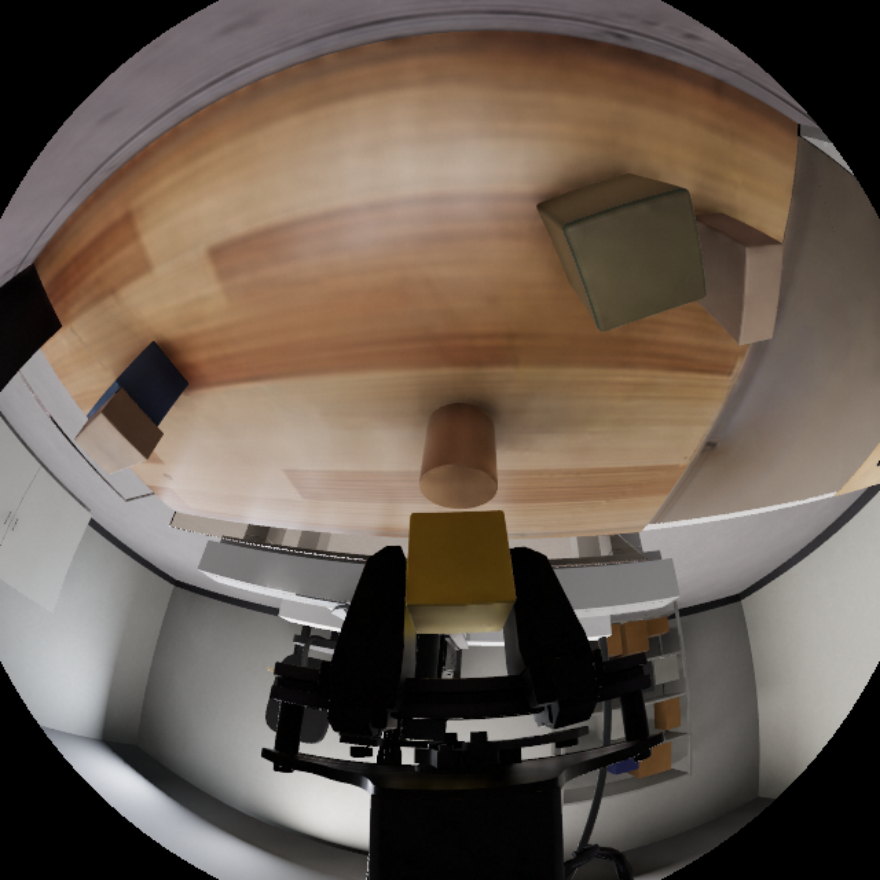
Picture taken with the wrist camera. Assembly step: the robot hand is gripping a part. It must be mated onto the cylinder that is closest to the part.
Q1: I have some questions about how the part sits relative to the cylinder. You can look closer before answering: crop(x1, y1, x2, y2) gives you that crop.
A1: crop(350, 480, 570, 700)
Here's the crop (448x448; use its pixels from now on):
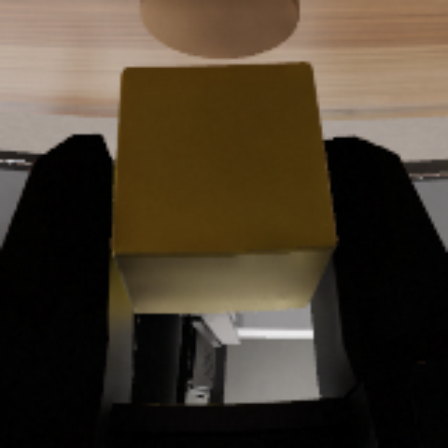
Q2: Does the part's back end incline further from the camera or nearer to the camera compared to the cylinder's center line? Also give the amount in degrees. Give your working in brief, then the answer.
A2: Leading end at (216, 115)
20 mm back along its center line: (220, 231)
If it were straight, that would be at (210, 235)
The difference has a component of 3.6 px nearer to the camera
At about 1.88 px/mm, that's 3.6 / 1.88 = 1.9 mm
Its back end leans asin(1.9 / 20) = 5° that way, so its leading end points further from the camera
Final answer: nearer, 5°
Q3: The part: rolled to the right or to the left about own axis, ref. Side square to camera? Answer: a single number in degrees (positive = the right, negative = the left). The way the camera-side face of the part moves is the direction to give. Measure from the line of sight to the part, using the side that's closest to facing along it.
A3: 2
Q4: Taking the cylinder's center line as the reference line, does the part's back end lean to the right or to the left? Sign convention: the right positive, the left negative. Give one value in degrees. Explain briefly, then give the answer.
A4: Leading end at (216, 115)
20 mm back along its center line: (220, 231)
If it were straight, that would be at (210, 235)
The difference has a component of 10.1 px to the right
At about 6.96 px/mm, that's 10.1 / 6.96 = 1.5 mm
Its back end leans asin(1.5 / 20) = 4° that way, so its leading end points to the left
Final answer: 4
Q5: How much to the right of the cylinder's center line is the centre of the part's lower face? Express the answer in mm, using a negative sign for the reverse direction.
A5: 0.2
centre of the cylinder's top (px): (219, 19)
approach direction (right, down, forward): [0.07, -0.74, 0.67]
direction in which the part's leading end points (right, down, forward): [-0.01, -0.67, 0.74]
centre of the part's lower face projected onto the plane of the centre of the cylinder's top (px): (220, 20)
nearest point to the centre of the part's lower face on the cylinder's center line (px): (215, 115)
